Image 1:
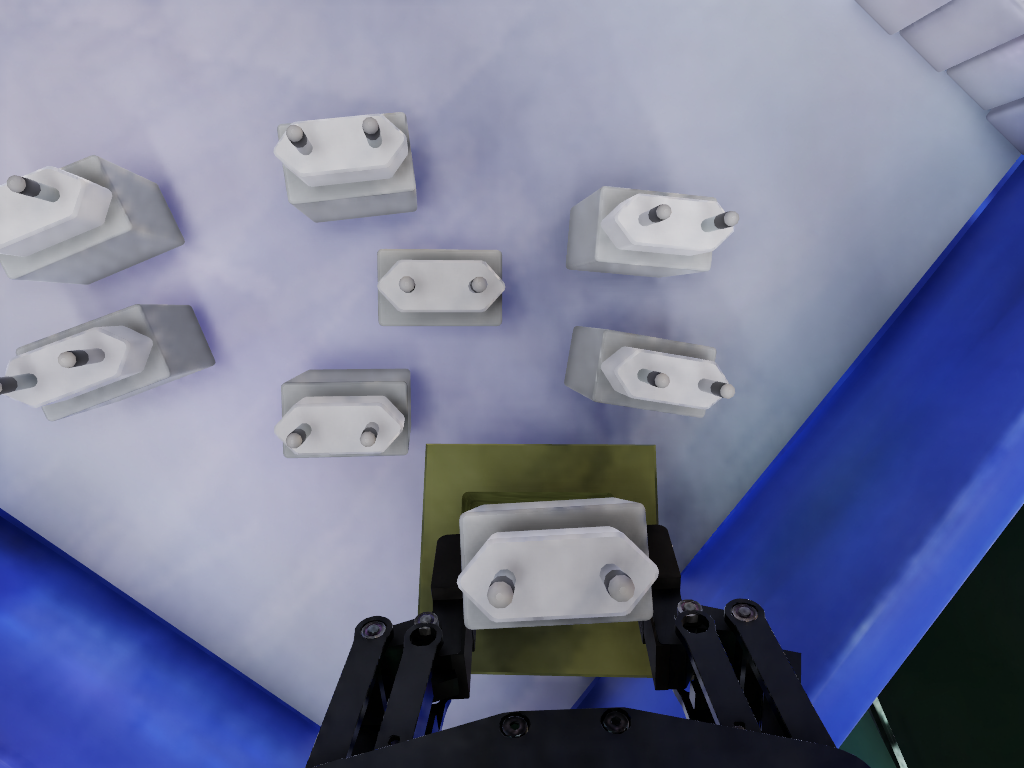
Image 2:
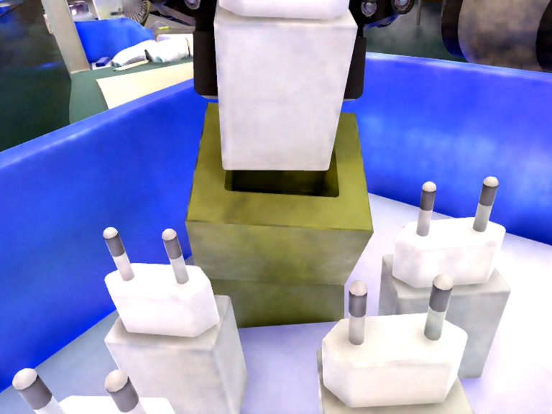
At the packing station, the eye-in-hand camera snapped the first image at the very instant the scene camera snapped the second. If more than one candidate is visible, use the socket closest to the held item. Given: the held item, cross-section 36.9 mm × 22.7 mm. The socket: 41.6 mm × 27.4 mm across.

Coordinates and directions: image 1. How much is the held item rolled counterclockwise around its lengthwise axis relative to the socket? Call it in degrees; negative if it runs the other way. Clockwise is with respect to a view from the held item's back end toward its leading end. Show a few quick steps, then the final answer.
Across its leading end, its midline runs from (479, 549) to (621, 541)
Matched to the socket, that would run from (479, 544) to (622, 545)
So it's rolled about 4° counterclockwise
Answer: +4
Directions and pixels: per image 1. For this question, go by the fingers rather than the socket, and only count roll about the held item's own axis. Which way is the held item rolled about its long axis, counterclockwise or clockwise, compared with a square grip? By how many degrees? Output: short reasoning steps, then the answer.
Across its leading end, its midline runs from (479, 549) to (621, 541)
Square in the fingers, that would run from (479, 548) to (621, 541)
So it's rolled about 0°
Answer: 0°
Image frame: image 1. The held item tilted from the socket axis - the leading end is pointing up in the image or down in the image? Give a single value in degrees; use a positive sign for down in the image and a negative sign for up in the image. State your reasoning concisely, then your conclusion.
Leading end at (550, 545)
50 mm back along its center line: (555, 566)
If it were straight, that would be at (549, 527)
The difference has a component of 39.3 px down in the image
At about 5.24 px/mm, that's 39.3 / 5.24 = 7.5 mm
Its back end leans asin(7.5 / 50) = 9° that way, so its leading end points up in the image
Answer: -9
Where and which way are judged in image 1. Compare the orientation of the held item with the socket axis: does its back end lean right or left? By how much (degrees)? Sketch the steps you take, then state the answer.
Leading end at (550, 545)
50 mm back along its center line: (555, 566)
If it were straight, that would be at (549, 527)
The difference has a component of 4.8 px right
At about 5.14 px/mm, that's 4.8 / 5.14 = 0.9 mm
Its back end leans asin(0.9 / 50) = 1° that way, so its leading end points left
Answer: right, 1°
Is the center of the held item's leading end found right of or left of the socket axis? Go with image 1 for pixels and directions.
right
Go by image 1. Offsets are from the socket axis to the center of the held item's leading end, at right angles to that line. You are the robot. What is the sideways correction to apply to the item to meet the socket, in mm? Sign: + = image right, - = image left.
-3.5 mm
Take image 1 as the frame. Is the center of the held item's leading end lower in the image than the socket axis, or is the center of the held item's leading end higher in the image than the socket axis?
lower
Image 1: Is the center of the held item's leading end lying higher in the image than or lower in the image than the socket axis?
lower
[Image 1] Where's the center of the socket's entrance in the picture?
(537, 543)
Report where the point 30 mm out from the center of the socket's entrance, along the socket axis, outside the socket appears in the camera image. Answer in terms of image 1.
(535, 533)
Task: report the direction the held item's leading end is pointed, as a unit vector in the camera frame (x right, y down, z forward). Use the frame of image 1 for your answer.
[0.03, 0.13, 0.99]
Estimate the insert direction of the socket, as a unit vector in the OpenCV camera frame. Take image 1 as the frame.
[0.05, 0.27, 0.96]
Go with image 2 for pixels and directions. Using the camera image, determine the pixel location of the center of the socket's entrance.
(282, 165)
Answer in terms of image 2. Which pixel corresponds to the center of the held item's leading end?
(274, 151)
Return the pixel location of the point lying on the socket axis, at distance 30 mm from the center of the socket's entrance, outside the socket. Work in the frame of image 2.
(291, 101)
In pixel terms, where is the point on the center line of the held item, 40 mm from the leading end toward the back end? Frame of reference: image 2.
(282, 40)
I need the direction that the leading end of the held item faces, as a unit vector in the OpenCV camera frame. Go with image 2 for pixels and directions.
[-0.06, 0.69, 0.72]
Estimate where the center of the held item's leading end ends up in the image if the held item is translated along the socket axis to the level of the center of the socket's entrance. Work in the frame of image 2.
(273, 162)
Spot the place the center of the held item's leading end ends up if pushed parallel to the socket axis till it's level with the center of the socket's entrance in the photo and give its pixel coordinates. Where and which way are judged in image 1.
(550, 546)
